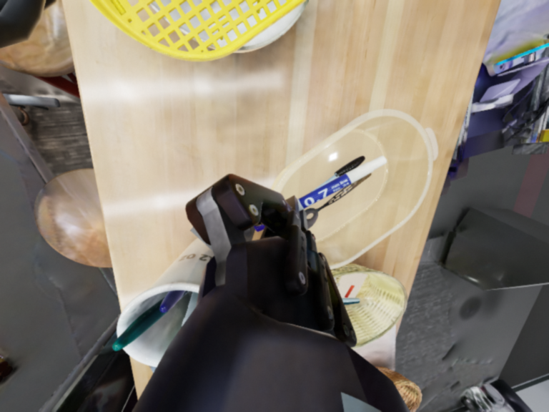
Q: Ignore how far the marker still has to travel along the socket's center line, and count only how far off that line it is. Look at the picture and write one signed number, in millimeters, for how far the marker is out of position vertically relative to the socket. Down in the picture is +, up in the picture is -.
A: +3.9 mm
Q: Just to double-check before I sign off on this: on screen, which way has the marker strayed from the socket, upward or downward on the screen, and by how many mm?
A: Downward, 3.9 mm
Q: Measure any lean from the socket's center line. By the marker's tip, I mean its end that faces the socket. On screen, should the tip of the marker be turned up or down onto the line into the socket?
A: up
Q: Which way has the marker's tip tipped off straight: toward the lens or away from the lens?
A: Toward the lens, by 4°.
